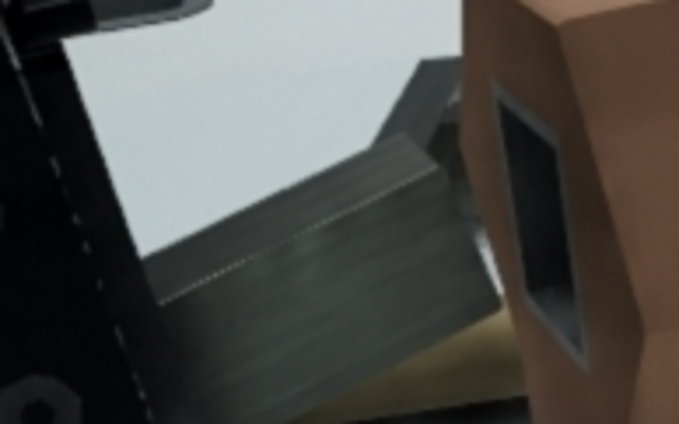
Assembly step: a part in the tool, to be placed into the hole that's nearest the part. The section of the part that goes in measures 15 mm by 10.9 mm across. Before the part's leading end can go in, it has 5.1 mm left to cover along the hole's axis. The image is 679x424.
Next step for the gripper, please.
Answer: Tilt the part's tail end 12.1° toward the top of the picture and 5.1° nearer to the camera, pivoting on its leading end. Shift the part 3 mm toward the bottom of the picture and 8 mm nearer to the camera. Then push it straight in.
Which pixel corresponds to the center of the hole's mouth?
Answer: (540, 226)
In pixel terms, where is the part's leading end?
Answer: (457, 218)
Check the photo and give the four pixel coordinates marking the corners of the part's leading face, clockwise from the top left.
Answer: (407, 127), (442, 164), (506, 308), (469, 266)
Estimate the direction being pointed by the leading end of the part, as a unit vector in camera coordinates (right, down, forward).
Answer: [0.86, -0.47, 0.17]
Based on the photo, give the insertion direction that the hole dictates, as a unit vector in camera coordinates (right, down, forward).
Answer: [0.91, -0.29, 0.30]
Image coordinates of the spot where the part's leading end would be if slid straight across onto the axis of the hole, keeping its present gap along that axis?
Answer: (484, 241)
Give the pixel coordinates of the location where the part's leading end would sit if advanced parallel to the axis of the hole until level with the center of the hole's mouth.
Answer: (510, 204)
